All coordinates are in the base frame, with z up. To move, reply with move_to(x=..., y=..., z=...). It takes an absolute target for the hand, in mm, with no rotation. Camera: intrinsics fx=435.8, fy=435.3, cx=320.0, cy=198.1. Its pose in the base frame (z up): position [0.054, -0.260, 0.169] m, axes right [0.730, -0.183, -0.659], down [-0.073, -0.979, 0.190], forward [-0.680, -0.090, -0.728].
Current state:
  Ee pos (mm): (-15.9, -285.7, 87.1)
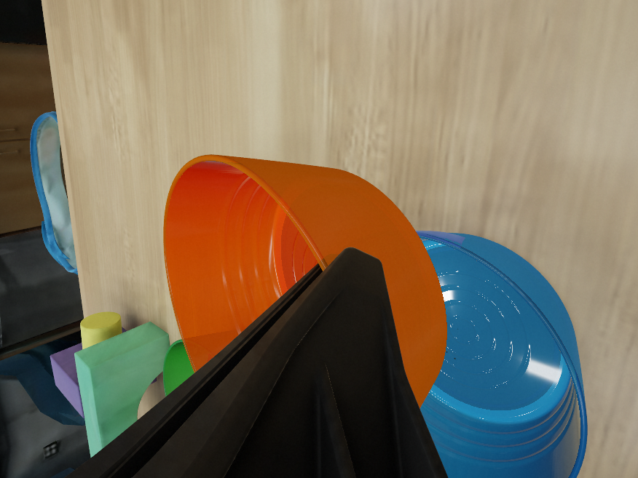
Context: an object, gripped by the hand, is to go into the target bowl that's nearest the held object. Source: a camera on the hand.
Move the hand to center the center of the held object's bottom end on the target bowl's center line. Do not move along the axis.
move_to(x=0.4, y=-327.2, z=87.1)
